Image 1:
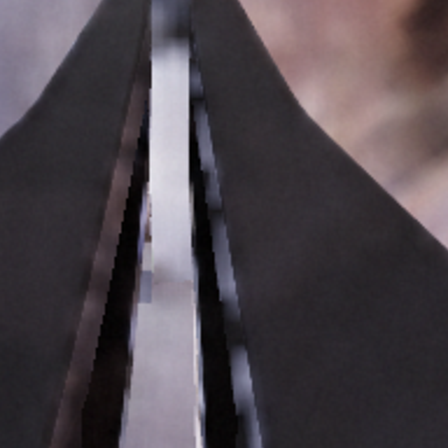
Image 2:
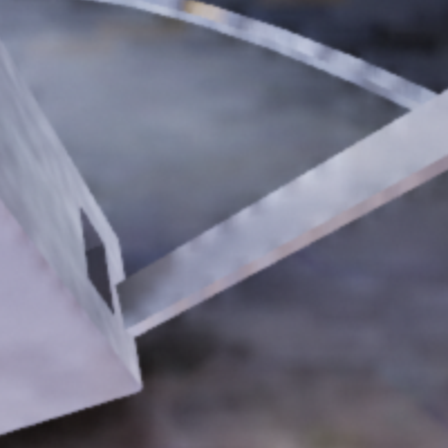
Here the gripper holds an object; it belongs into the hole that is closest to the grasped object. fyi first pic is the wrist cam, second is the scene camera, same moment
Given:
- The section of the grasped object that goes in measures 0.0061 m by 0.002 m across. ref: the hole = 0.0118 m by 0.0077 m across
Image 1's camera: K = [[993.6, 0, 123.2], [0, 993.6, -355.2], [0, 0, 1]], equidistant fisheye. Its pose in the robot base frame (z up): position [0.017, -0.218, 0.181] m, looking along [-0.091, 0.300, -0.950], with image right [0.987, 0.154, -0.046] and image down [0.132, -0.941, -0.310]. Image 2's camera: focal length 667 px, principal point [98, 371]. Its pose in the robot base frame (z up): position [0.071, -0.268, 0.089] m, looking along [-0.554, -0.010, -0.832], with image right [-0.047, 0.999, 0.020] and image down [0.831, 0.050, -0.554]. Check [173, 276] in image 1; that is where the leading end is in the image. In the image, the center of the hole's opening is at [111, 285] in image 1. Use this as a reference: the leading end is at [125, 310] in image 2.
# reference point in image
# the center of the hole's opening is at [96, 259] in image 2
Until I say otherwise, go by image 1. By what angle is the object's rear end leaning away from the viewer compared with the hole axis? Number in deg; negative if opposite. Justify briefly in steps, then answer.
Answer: Leading end at [173, 276]
30 mm back along its center line: [175, 151]
If it were straight, that would be at [175, 117]
The difference has a component of 29.1 px toward the viewer
At about 4.17 px/mm, that's 29.1 / 4.17 = 7.0 mm
Its rear end leans asin(7.0 / 30) = 13° that way, so its leading end points away from the viewer
Final answer: -13

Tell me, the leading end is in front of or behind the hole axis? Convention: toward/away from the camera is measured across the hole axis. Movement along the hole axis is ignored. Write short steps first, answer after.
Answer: Image 1: leading end at [173, 276], hole at [111, 285]
Image 2: leading end at [125, 310], hole at [96, 259]
Let g be the gap along the axis, d the offset away from image 1's camera, and s the offset to the right in image 1
s ≈ 9.2 mm
In image 1 it looks 1.1 mm out along the axis: 0.73 g + 0.69 d - 0.03 s = 1.1
In image 2 it looks 1.0 mm out along the axis: 0.97 g + 0.17 d - 0.15 s = 1.0
Solving: g = 2.6 mm, d = -0.7 mm
Final answer: In front
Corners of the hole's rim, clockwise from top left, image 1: [74, 268], [152, 269], [150, 303], [70, 301]
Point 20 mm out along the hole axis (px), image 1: [109, 186]
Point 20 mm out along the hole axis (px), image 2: [263, 197]
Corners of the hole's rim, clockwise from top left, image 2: [79, 203], [104, 243], [114, 316], [88, 278]
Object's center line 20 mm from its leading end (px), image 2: [296, 217]
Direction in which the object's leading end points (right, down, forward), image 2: [-0.80, 0.40, 0.45]
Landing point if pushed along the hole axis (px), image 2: [103, 318]
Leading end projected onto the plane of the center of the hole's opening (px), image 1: [173, 288]

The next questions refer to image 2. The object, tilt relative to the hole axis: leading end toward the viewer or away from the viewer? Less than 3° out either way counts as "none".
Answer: Away

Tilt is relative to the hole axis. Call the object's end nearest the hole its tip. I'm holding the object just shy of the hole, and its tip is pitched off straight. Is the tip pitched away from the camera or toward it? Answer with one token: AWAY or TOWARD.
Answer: AWAY
